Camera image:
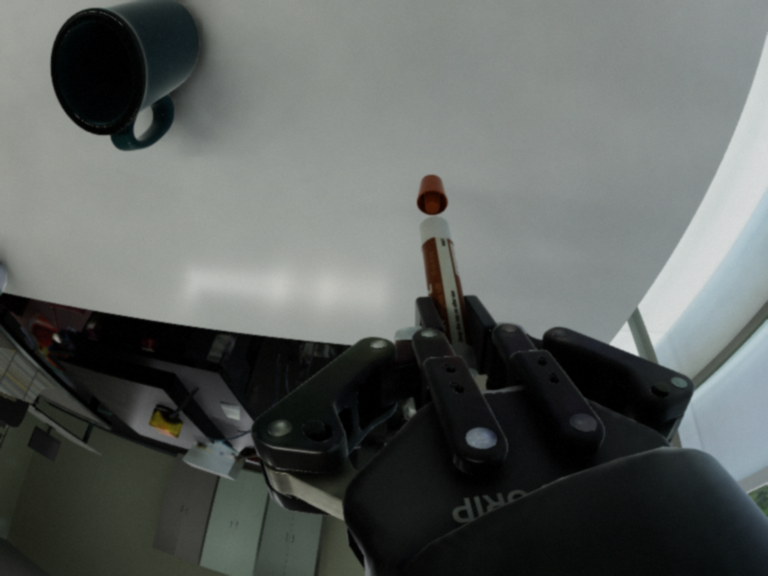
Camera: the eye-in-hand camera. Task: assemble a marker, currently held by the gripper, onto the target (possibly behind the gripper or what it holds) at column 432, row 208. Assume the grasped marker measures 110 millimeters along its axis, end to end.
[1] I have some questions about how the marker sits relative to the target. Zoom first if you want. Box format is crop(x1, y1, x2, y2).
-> crop(390, 180, 490, 280)
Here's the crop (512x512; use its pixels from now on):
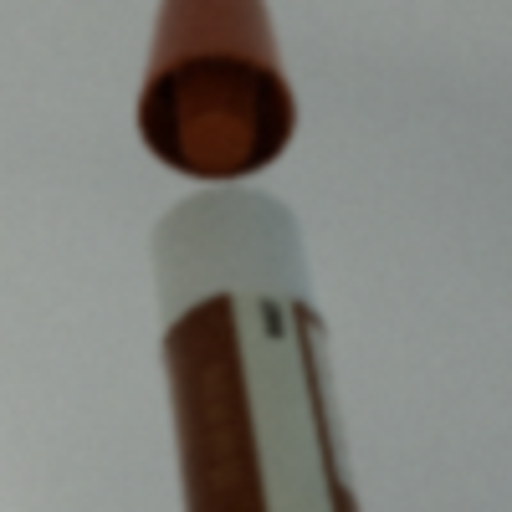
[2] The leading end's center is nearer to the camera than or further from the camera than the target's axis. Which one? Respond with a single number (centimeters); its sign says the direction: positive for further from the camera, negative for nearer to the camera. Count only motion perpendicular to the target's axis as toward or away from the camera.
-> 0.2
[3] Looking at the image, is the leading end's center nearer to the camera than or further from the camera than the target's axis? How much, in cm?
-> Further, 0.2 cm
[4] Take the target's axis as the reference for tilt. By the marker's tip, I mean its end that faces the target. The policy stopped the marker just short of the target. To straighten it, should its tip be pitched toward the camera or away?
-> Its tip should be pitched away from the camera.
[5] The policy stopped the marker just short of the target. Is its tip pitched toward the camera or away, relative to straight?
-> Its tip is pitched toward the camera.
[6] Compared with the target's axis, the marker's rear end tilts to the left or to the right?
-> Right
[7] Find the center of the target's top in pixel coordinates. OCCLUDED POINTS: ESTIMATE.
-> (217, 143)
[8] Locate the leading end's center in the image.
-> (225, 242)
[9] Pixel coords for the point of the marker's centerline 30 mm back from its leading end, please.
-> (260, 442)
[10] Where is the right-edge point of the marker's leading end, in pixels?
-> (304, 236)
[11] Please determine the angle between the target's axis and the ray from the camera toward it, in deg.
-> 34°
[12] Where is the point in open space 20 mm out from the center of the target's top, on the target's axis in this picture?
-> (219, 247)
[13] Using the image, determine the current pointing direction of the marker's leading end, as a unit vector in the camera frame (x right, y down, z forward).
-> [-0.02, -0.78, 0.63]
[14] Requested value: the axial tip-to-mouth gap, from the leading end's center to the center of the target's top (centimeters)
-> 1.7 cm
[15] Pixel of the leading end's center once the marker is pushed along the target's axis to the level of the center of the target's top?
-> (222, 155)
